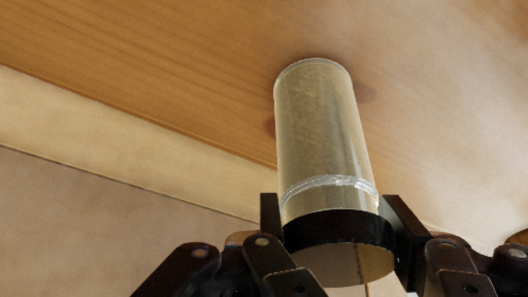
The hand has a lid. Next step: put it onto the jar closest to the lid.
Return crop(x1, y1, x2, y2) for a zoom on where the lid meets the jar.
crop(240, 77, 460, 297)
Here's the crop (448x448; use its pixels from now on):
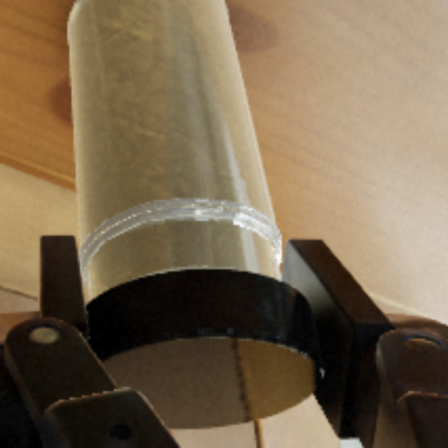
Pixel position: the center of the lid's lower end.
(190, 326)
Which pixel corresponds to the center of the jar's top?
(187, 314)
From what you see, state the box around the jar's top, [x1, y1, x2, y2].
[91, 266, 286, 355]
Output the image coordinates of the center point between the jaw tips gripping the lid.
(178, 282)
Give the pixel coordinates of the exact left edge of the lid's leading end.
(74, 336)
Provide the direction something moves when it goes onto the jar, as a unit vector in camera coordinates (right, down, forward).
[-0.02, -0.78, 0.62]
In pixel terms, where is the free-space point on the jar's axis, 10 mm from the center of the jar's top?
(194, 360)
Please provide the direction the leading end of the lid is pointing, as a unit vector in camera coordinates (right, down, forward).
[0.00, -0.79, 0.62]
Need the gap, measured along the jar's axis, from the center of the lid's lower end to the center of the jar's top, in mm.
7.9
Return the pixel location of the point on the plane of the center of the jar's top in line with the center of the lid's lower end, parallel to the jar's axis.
(185, 289)
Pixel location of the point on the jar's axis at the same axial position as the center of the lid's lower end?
(192, 350)
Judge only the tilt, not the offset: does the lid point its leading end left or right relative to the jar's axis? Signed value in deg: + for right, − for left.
1
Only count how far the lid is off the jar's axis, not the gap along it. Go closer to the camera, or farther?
Farther.
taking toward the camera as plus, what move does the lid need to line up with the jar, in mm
-11.1 mm
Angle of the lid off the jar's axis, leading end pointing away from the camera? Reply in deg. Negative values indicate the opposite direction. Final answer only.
0
